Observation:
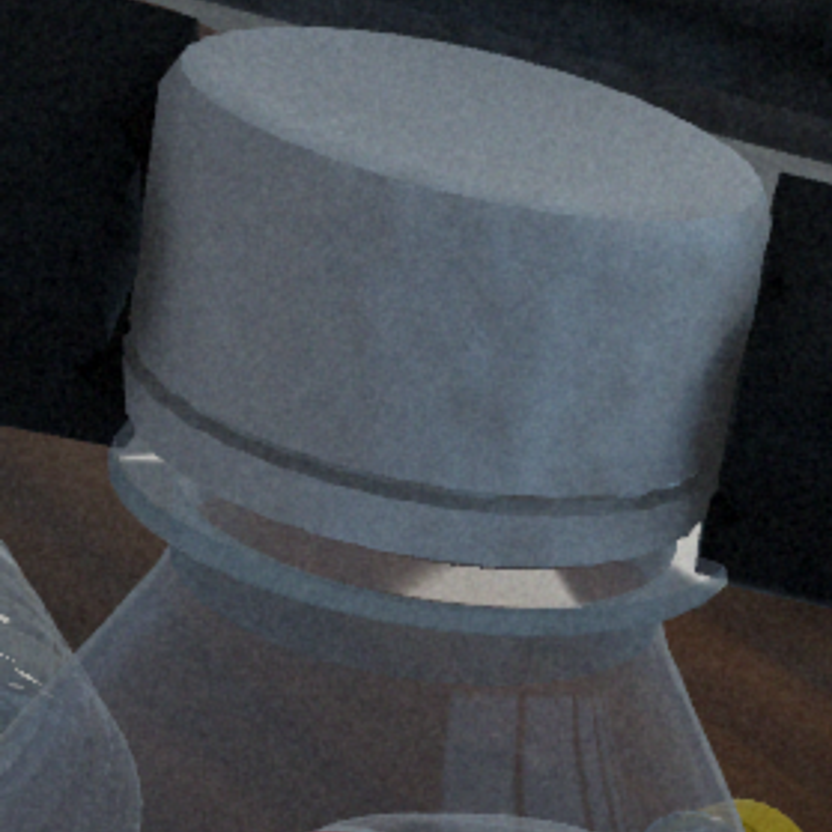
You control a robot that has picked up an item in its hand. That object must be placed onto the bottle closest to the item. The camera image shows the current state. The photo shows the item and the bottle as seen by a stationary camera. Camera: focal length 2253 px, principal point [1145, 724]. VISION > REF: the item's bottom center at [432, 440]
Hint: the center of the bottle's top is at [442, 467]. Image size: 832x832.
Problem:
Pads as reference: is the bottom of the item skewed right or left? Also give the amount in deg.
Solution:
0°
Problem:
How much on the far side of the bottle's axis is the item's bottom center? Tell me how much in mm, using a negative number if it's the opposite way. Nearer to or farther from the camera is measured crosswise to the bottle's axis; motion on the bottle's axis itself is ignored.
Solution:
0
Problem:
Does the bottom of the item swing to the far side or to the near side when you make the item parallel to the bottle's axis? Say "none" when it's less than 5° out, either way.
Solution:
none
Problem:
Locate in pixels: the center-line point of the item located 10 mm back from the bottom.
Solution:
[460, 267]
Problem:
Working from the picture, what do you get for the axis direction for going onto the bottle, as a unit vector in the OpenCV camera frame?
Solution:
[-0.27, 0.87, 0.41]
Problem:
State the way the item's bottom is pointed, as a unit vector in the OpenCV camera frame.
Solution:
[-0.28, 0.87, 0.42]
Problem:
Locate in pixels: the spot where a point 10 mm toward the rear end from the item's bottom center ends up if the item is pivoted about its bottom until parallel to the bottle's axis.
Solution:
[458, 266]
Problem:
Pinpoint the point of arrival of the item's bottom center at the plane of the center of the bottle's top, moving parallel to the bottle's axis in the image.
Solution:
[428, 462]
